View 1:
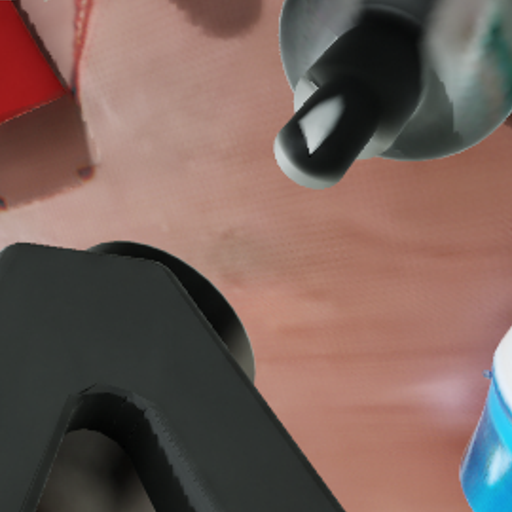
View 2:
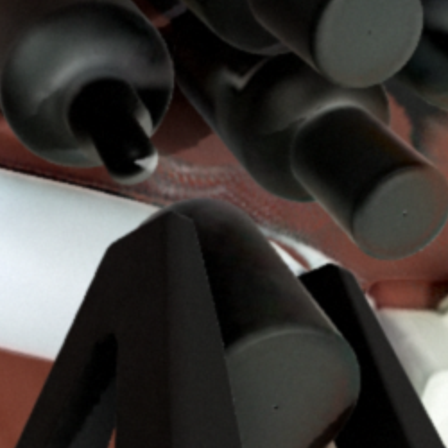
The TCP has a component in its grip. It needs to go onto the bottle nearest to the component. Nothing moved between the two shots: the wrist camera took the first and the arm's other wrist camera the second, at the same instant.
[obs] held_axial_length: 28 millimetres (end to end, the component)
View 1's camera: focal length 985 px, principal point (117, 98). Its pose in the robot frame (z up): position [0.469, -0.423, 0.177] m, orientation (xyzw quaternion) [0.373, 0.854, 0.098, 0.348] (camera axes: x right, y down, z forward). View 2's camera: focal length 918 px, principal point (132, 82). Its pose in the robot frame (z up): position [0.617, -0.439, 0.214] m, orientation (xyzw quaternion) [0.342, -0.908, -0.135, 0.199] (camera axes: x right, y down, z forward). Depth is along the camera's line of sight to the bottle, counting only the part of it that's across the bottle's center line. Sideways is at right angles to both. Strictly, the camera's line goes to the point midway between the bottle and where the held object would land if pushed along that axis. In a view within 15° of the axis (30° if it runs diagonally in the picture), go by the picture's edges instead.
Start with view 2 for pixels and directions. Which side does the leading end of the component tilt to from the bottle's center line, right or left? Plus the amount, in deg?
1° left
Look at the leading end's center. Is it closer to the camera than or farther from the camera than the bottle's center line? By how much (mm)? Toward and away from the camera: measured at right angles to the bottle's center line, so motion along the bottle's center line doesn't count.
2 mm closer
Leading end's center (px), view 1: (157, 332)
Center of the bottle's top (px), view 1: (309, 155)
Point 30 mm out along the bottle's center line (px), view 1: (189, 304)
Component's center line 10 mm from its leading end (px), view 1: (99, 401)
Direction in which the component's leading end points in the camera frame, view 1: [0.53, -0.42, 0.74]
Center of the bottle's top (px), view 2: (132, 161)
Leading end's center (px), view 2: (188, 263)
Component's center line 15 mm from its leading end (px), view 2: (230, 332)
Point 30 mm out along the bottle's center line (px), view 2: (190, 260)
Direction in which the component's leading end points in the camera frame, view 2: [-0.28, -0.37, 0.88]
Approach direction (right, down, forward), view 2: [-0.27, -0.38, 0.88]
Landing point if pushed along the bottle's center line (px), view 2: (124, 152)
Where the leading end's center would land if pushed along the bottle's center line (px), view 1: (295, 163)
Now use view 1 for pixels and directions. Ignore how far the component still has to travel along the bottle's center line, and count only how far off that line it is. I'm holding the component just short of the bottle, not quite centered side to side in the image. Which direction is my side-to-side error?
Leftward.
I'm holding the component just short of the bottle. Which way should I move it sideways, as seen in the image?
Right.
